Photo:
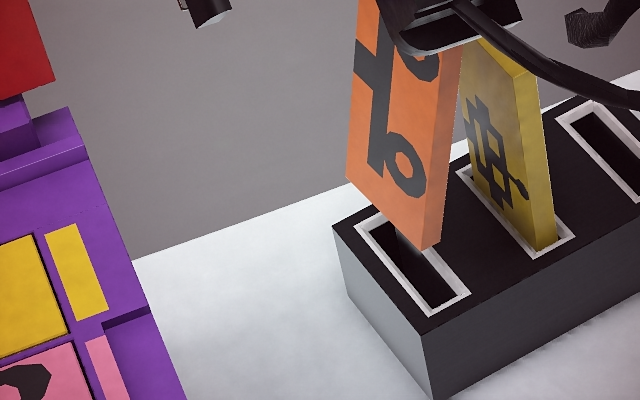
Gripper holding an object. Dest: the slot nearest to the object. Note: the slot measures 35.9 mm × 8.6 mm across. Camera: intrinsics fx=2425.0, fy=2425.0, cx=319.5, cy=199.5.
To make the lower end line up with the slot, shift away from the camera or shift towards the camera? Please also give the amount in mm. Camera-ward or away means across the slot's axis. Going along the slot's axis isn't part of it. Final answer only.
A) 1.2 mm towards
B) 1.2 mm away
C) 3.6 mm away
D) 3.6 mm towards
B

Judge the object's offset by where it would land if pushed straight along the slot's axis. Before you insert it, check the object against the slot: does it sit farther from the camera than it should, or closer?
Closer

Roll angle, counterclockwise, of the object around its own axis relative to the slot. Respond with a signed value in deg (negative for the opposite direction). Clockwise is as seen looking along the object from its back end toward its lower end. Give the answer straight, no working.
+7

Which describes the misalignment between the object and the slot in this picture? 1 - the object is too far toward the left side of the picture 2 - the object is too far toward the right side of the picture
1

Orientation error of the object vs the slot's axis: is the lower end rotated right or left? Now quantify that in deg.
left, 12°

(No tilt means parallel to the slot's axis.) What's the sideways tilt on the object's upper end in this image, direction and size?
Right, 12°

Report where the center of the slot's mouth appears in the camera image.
[411, 259]

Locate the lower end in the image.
[392, 209]

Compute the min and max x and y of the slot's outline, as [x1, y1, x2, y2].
[361, 210, 462, 310]

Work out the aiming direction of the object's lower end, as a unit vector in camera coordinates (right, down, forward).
[-0.04, 0.69, 0.72]

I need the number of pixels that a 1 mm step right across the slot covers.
3.6

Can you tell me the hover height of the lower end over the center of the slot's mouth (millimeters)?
23.1 mm

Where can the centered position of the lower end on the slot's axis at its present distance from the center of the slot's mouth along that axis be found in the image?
[400, 204]

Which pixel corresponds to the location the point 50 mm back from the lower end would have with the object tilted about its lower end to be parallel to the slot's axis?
[365, 79]

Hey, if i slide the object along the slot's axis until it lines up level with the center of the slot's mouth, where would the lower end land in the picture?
[403, 264]
